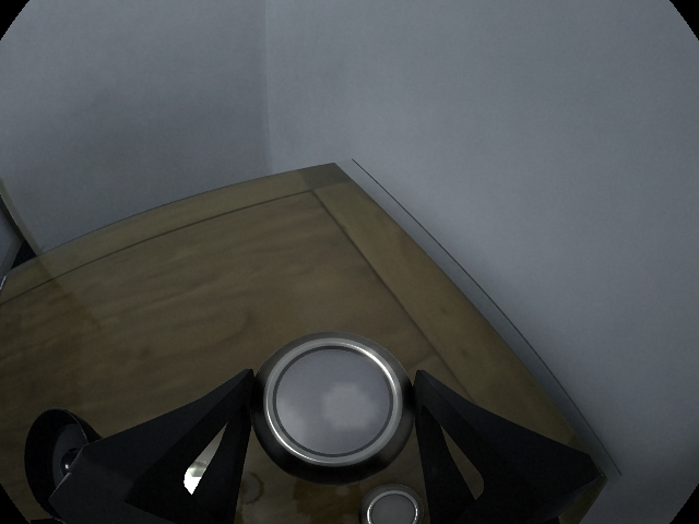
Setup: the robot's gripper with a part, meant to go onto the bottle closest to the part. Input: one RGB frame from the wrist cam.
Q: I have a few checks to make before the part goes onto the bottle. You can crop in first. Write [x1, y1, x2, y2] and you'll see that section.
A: [150, 184, 490, 524]
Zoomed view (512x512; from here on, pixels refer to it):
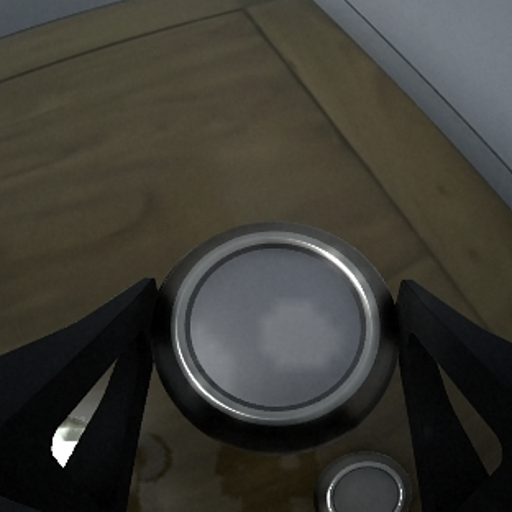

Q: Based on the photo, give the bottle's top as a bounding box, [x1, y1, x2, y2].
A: [149, 227, 368, 432]

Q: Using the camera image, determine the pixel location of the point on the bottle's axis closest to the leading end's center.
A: [258, 322]

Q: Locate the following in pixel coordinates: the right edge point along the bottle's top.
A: [369, 321]

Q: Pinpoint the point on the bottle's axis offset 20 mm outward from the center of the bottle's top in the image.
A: [257, 299]

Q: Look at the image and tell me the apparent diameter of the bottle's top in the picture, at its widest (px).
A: 221

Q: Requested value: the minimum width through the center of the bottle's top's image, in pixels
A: 203

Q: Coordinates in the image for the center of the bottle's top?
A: [259, 323]

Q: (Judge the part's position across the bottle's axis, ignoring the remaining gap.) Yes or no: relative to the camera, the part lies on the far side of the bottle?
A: No

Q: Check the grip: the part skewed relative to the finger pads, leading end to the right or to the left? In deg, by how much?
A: 0°

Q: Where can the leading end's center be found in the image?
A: [275, 335]

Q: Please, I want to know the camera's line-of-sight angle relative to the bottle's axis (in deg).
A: 16

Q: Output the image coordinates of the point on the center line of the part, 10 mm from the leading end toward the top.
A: [275, 325]

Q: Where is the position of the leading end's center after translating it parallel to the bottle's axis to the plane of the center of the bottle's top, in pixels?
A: [275, 336]

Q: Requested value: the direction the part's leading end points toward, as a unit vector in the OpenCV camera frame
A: [-0.05, 0.69, 0.72]

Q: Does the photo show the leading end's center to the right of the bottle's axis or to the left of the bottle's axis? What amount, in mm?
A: 4.3 mm right

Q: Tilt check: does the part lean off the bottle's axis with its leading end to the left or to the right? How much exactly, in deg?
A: 1° right

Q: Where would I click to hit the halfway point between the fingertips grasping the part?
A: [276, 301]

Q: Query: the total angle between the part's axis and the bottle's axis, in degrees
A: 1
